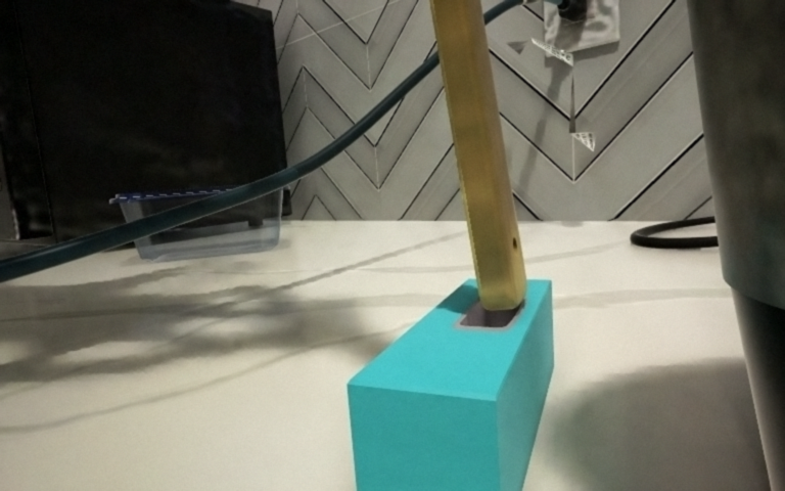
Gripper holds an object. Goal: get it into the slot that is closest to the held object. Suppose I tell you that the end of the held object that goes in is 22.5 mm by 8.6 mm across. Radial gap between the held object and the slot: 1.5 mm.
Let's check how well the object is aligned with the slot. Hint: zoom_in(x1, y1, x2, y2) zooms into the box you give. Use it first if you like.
zoom_in(290, 0, 700, 410)
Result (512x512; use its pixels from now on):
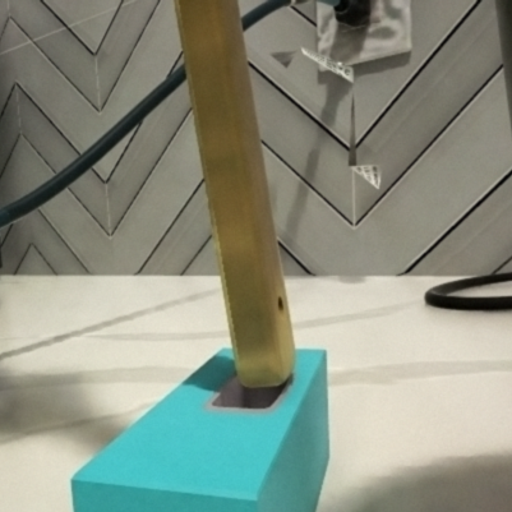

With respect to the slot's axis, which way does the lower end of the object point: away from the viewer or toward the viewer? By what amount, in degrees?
2 degrees toward

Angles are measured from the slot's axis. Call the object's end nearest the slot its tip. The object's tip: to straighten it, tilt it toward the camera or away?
Away, by 2°.

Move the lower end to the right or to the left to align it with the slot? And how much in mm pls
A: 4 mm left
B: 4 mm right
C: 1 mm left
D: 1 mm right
A

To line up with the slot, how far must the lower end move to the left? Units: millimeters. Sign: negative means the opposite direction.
4

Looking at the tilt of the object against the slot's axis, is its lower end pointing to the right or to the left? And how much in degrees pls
6 degrees right

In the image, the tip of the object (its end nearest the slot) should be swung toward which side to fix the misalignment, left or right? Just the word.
left

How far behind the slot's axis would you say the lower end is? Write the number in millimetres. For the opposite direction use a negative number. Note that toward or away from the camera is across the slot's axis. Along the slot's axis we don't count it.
3

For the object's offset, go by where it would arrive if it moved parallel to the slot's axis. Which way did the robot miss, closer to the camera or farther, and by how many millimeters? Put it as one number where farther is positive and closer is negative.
+3 mm
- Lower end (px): (272, 378)
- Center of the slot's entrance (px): (254, 388)
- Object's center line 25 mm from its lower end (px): (253, 257)
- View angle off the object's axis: 77 degrees
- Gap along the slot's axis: 1 mm
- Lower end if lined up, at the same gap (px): (254, 382)
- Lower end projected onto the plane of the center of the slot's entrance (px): (272, 384)
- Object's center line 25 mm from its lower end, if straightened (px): (266, 256)
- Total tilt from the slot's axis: 7 degrees
